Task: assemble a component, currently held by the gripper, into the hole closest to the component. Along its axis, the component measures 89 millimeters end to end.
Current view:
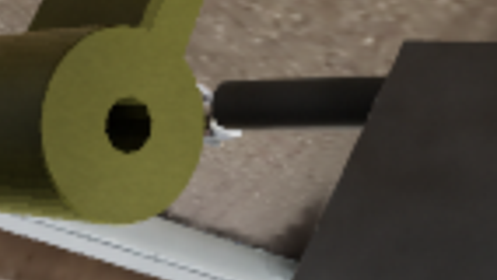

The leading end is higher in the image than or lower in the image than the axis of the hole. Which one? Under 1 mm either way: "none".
higher
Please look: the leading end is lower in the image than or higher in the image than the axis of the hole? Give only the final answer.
higher
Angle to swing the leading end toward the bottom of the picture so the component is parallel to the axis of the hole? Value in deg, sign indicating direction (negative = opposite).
-1
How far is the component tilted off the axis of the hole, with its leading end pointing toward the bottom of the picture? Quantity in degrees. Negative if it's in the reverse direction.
1
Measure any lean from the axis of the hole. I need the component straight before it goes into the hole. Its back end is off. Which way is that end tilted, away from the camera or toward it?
Away from the camera.
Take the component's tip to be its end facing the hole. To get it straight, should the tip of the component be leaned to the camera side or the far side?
Lean it 8° to the far side.
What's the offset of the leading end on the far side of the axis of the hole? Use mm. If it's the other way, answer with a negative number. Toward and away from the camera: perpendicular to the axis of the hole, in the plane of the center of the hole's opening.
-2.7
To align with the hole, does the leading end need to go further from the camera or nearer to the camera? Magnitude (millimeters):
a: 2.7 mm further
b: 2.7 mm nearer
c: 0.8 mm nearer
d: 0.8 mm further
a
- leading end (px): (225, 105)
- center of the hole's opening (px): (129, 125)
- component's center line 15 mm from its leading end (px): (335, 103)
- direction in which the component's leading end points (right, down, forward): [-0.85, 0.02, 0.52]
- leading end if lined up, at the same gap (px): (242, 126)
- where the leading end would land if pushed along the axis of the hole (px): (111, 106)
